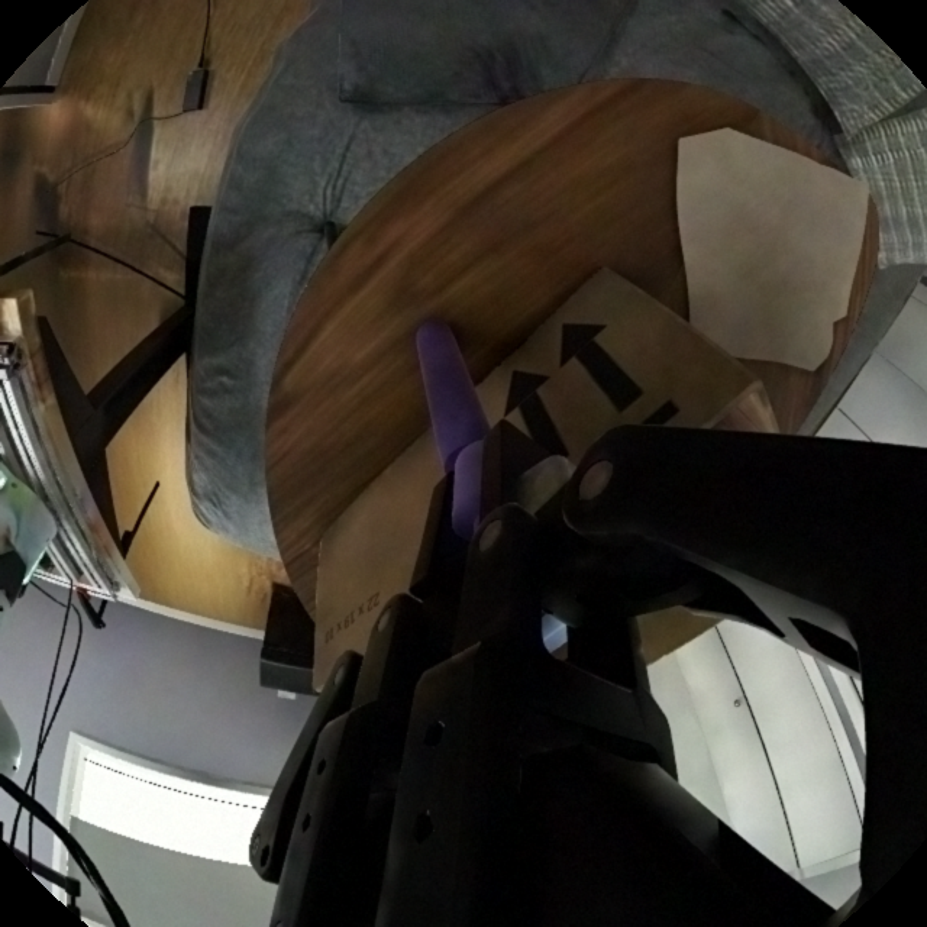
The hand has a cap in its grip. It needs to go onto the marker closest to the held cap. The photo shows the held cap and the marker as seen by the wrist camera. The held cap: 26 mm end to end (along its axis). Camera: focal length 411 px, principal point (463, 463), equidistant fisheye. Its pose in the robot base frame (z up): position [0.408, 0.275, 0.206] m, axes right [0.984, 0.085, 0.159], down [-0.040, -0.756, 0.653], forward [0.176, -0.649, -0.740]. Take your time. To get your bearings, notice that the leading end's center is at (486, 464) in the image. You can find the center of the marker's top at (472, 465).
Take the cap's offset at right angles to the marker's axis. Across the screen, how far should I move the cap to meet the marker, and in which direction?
3.7 mm to the left
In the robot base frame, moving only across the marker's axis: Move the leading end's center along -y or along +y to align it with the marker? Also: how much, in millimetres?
6.7 mm -y
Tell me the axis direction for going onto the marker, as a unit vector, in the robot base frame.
[0.00, 0.00, -1.00]
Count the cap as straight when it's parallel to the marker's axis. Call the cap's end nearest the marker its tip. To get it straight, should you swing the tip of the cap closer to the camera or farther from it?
closer
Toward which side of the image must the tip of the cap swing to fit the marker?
Left
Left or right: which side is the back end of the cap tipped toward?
Left
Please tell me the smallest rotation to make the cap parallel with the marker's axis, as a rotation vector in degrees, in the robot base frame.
[4, 7, 0]
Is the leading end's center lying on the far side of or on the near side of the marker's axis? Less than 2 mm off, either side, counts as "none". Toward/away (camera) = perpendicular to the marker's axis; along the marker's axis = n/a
Near side
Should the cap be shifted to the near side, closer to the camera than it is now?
No
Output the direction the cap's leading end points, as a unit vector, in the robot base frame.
[0.13, -0.07, -0.99]
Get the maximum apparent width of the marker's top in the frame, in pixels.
57
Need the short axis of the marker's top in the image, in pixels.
42
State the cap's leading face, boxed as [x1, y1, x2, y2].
[454, 437, 517, 488]
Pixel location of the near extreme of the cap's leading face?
(480, 438)
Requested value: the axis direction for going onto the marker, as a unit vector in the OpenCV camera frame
[-0.16, -0.65, 0.74]
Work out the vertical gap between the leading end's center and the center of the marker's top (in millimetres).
7.4
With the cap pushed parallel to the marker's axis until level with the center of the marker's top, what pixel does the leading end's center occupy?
(481, 446)
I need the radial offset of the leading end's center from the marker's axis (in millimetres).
7.0
